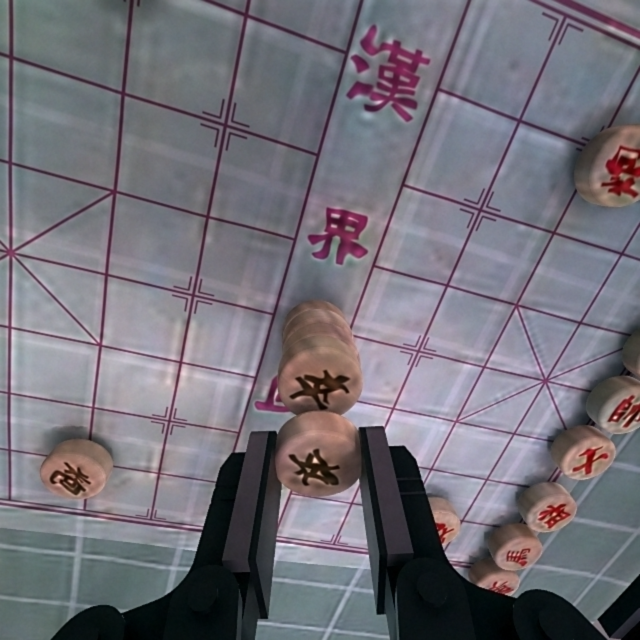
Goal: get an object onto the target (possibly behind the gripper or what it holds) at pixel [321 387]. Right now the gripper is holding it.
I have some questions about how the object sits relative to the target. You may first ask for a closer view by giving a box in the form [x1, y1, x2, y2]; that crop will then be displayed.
[190, 310, 450, 570]
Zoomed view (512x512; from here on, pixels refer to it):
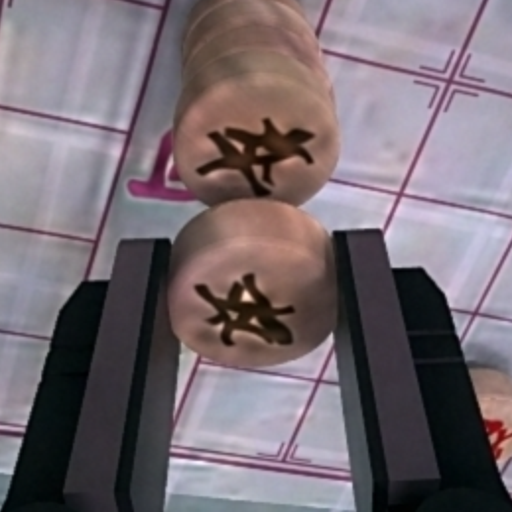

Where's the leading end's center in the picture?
[252, 258]

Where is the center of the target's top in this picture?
[258, 153]

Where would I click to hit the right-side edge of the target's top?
[342, 142]

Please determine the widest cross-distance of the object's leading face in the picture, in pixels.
167 px

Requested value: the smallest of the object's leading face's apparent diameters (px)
123 px

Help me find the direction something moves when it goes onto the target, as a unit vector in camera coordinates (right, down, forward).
[-0.08, -0.40, 0.91]

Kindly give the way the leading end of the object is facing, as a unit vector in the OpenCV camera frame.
[-0.01, -0.47, 0.88]

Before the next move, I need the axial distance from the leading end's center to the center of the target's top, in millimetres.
4 mm

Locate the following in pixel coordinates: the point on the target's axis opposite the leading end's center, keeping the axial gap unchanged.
[260, 169]

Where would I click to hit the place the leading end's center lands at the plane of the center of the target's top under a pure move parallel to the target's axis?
[250, 240]

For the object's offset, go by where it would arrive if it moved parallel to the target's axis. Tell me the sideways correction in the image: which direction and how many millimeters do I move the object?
Right, 3 mm

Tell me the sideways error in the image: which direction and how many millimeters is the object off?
Left, 3 mm

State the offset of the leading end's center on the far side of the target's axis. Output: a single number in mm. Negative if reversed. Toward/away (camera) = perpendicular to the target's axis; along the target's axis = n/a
16

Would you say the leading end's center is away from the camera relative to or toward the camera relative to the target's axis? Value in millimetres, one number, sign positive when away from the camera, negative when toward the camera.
16

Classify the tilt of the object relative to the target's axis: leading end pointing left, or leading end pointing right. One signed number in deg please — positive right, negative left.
4

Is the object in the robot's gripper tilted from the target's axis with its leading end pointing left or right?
right

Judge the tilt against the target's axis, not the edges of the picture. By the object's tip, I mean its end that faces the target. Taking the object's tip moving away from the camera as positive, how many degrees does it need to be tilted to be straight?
4°
